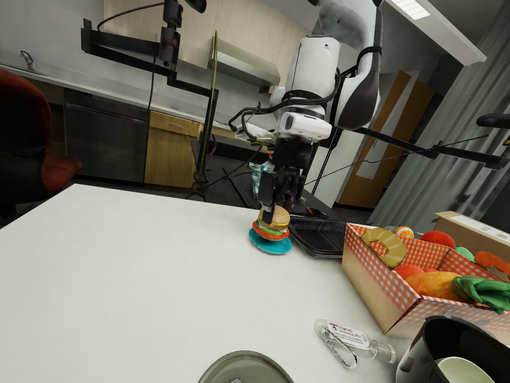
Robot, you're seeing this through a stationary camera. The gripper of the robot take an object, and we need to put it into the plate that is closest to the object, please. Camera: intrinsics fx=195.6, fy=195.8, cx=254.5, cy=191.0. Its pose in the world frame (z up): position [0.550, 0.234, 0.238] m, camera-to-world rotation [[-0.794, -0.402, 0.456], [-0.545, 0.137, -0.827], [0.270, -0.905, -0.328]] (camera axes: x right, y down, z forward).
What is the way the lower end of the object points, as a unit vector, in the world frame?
[-0.08, 0.02, -1.00]
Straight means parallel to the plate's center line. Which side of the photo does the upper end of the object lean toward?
The left.
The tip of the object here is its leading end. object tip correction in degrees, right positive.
-4
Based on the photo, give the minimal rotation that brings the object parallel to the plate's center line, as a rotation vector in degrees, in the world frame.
[-1, -5, 0]
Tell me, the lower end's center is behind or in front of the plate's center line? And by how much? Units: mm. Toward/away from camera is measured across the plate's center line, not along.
Unclear from this view: probably between 4.0 mm in front and 15.0 mm behind. A closer look or another angle would help.
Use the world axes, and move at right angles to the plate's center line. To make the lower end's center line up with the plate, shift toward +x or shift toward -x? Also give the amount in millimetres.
Can't tell exactly from this view: somewhere between 13.0 mm -x and 3.0 mm -x. I'd look again from closer, or from another side.
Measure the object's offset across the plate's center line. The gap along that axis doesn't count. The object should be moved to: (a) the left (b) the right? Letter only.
b
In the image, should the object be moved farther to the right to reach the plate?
Yes
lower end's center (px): [269, 233]
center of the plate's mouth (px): [270, 238]
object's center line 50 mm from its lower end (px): [275, 213]
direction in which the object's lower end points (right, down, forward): [-0.22, 0.94, 0.27]
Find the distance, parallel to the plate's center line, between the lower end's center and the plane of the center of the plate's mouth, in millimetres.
Hard to tell at this size: probably 0 to 40 mm. A closer look would help.
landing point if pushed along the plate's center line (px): [268, 236]
